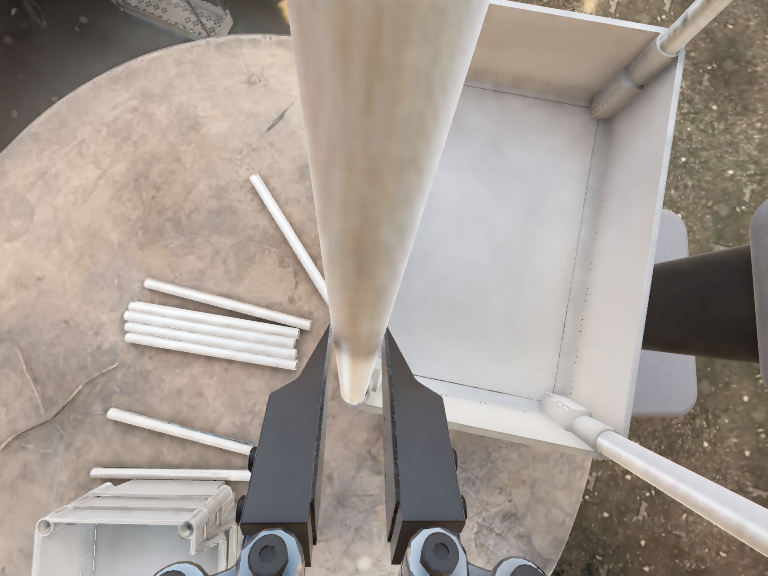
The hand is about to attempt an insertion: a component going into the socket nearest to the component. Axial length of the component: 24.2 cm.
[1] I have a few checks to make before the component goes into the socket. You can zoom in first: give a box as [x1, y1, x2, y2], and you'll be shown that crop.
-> [310, 360, 410, 460]
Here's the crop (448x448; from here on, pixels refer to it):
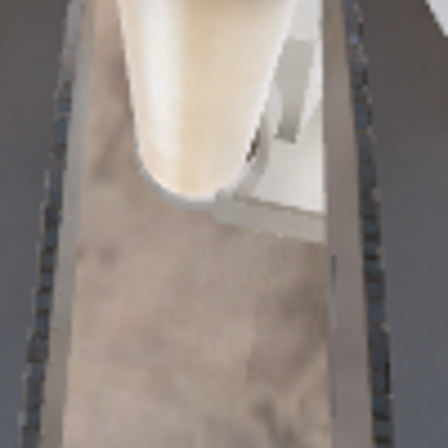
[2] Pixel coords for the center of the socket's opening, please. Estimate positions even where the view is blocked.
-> [202, 143]
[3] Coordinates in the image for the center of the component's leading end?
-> [194, 137]
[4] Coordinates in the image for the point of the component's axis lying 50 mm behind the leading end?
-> [200, 72]
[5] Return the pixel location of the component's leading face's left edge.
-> [137, 137]
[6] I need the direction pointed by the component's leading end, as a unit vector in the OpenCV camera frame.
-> [-0.08, 0.37, 0.93]
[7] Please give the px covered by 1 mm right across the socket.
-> 7.5
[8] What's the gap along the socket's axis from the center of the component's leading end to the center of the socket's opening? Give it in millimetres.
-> Can't tell exactly when looking along the axis: roughly 0 to 25 mm. A side view would help.
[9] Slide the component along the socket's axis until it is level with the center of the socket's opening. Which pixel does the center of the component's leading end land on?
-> [203, 120]
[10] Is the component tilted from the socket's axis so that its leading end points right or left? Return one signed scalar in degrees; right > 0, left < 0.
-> -6
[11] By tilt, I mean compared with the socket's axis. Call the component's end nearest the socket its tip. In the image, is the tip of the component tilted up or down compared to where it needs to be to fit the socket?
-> down
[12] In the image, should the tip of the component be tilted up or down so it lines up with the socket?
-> up
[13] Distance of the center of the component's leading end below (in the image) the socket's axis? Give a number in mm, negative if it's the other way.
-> -3.0
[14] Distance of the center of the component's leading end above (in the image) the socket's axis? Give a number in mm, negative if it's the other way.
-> 3.0
